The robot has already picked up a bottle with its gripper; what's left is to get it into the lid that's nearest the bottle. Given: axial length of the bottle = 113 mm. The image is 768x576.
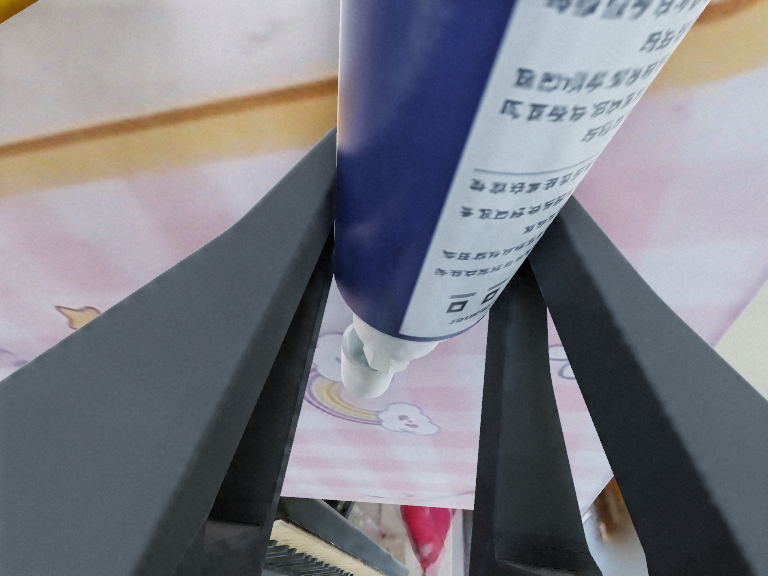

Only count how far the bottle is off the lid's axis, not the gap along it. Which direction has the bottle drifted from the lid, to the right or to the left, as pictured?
It has drifted to the right.
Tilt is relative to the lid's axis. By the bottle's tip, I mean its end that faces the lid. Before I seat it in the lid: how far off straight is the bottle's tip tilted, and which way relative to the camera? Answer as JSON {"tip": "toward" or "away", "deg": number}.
{"tip": "away", "deg": 7}
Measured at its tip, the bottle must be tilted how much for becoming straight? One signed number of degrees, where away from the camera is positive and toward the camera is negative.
-7°
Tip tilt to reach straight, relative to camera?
7° toward the camera.
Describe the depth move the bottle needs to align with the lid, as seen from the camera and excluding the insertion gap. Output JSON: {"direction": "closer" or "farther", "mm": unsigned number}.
{"direction": "farther", "mm": 5.1}
